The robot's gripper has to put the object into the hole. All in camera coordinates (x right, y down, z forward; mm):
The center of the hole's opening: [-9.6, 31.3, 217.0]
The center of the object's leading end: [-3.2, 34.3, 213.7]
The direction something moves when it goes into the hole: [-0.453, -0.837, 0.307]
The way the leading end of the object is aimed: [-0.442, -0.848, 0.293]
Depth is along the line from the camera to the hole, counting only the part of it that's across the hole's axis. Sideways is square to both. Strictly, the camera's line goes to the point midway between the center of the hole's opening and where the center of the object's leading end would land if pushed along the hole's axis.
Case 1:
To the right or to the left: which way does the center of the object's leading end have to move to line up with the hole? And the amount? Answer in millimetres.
Left, 4.0 mm
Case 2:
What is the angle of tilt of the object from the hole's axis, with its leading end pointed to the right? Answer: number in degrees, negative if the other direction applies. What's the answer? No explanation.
+1
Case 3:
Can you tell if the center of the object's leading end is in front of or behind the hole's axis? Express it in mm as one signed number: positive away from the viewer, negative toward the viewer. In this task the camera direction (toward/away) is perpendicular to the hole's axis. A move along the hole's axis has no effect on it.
-1.8
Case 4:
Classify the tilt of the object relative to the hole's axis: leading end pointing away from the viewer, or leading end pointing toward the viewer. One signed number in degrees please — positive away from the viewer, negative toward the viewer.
-1
